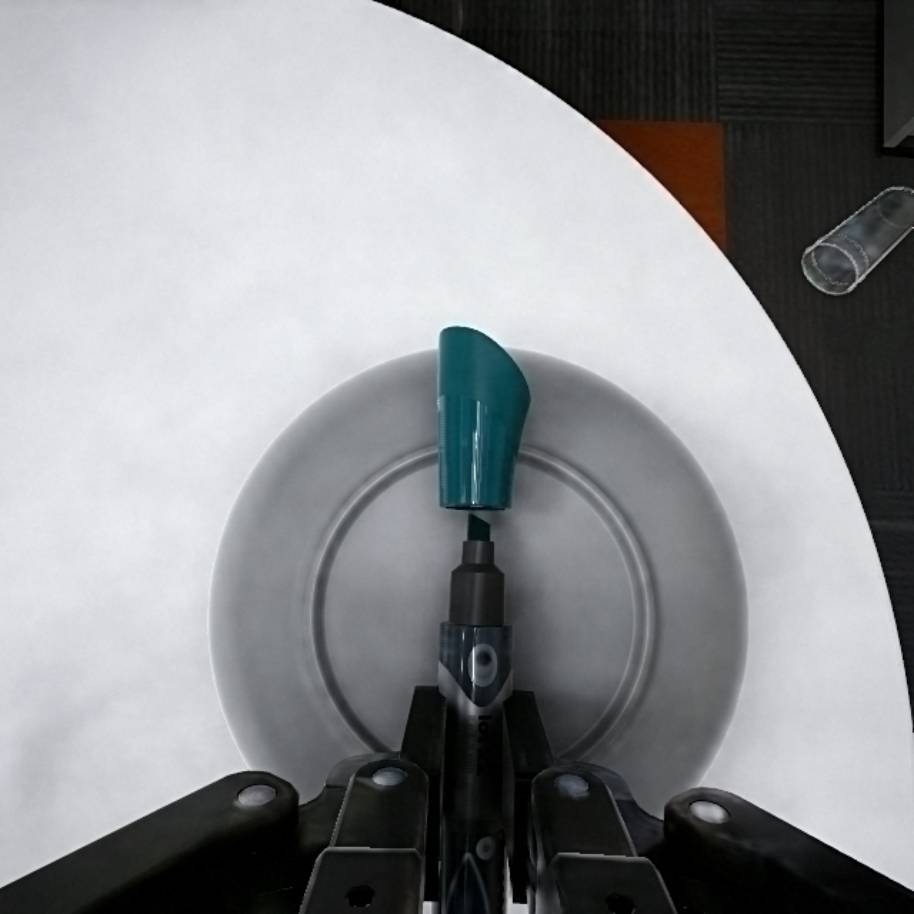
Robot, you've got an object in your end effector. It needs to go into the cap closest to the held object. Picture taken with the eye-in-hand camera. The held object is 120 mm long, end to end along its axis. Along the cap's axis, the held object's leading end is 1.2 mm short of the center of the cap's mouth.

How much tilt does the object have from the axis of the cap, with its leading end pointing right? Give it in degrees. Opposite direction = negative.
0
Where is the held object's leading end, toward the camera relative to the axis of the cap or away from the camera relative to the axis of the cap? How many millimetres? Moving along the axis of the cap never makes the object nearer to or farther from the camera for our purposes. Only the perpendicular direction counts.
Unclear from this view: probably between 1 mm toward and 20 mm away. A closer look or another angle would help.
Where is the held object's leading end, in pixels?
[475, 514]
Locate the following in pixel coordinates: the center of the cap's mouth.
[475, 508]
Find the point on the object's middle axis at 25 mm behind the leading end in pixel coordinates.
[472, 627]
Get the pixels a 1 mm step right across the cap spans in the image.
4.5
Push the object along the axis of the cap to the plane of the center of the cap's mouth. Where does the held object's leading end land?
[476, 509]
